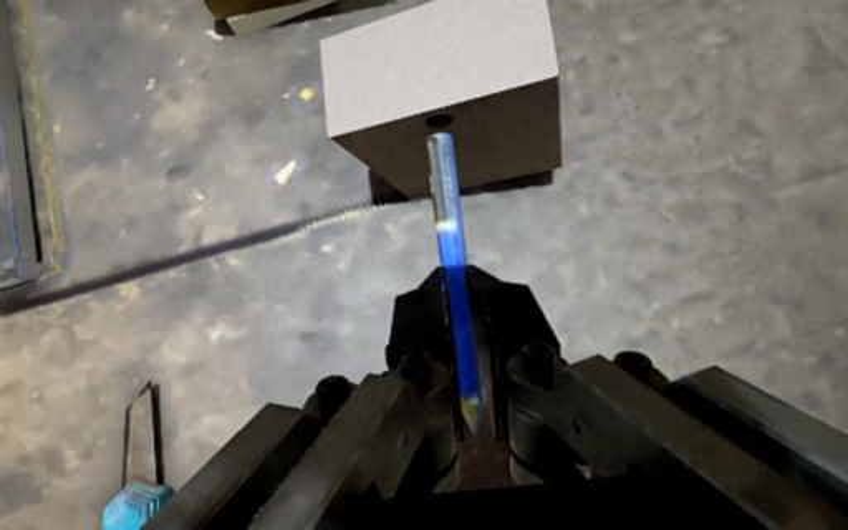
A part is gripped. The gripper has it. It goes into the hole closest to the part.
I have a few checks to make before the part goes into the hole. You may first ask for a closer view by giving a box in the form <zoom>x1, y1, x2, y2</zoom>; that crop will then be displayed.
<zoom>350, 30, 530, 210</zoom>
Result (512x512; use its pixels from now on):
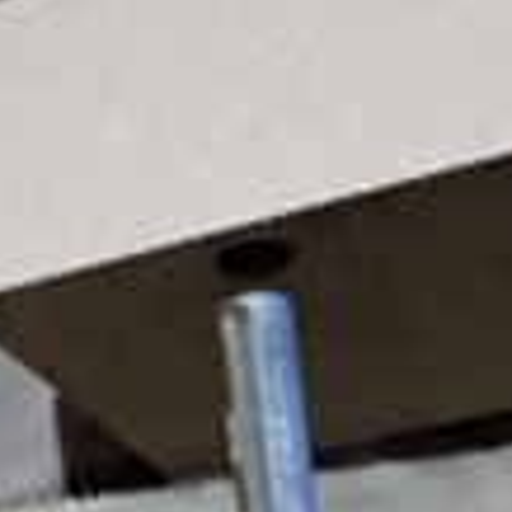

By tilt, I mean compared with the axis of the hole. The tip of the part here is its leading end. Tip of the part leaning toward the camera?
Yes

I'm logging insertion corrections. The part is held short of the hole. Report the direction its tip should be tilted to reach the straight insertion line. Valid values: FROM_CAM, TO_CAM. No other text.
FROM_CAM

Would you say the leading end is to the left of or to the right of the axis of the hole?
left

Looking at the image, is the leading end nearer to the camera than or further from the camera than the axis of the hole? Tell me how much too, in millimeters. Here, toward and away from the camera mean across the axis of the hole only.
nearer, 3.5 mm

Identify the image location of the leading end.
[252, 305]

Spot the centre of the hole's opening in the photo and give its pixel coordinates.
[255, 259]

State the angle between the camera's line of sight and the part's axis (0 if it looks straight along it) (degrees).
74°

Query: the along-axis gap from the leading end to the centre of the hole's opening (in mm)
7.0 mm

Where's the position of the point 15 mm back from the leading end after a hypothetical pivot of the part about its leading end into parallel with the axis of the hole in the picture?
[268, 437]

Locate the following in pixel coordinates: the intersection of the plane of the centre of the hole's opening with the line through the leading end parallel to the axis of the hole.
[245, 245]
